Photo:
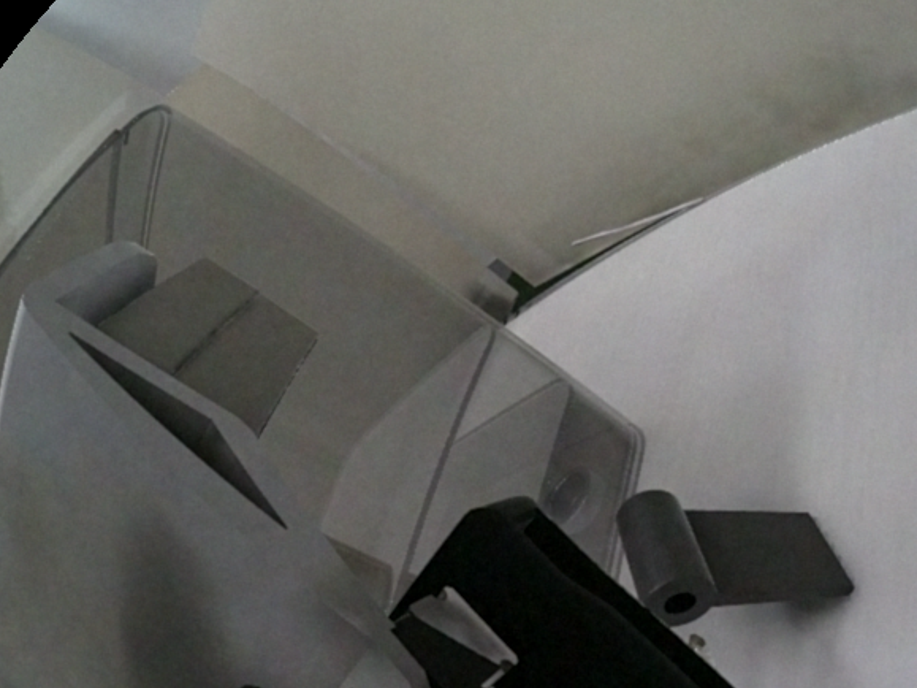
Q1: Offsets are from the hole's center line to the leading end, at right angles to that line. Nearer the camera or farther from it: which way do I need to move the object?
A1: Nearer the camera.
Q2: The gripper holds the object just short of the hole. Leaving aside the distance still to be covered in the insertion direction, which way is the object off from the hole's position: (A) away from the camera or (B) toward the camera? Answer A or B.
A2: A
